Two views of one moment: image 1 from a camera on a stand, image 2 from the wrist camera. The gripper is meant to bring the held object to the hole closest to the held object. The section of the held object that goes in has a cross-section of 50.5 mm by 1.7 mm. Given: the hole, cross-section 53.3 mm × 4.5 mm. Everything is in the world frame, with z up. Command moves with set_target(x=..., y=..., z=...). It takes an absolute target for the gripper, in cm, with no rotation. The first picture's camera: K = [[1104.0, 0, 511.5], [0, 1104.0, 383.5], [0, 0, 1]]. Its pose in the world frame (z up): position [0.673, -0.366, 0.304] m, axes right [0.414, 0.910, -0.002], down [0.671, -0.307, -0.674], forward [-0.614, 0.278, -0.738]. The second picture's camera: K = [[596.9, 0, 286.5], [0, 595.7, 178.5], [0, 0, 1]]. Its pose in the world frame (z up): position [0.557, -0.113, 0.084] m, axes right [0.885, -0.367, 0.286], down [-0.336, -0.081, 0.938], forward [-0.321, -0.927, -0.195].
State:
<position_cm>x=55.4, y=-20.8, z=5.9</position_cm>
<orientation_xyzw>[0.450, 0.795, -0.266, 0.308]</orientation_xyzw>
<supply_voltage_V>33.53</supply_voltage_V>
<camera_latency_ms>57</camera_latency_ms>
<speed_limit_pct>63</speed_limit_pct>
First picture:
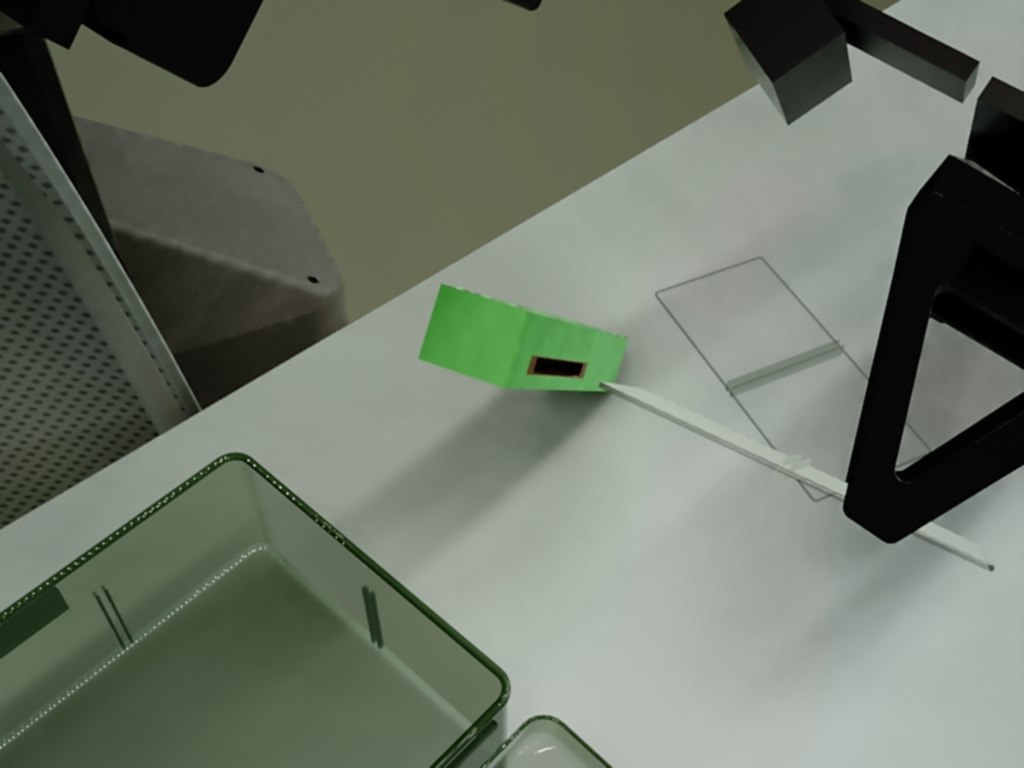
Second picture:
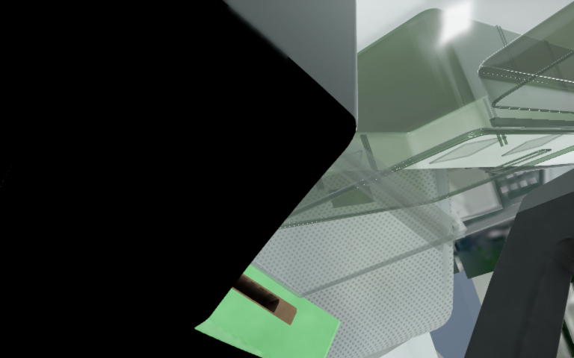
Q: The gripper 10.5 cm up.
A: set_target(x=55.4, y=-20.8, z=16.4)

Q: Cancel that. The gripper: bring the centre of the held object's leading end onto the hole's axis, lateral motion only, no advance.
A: set_target(x=55.4, y=-20.8, z=5.9)

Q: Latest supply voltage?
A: 33.53 V
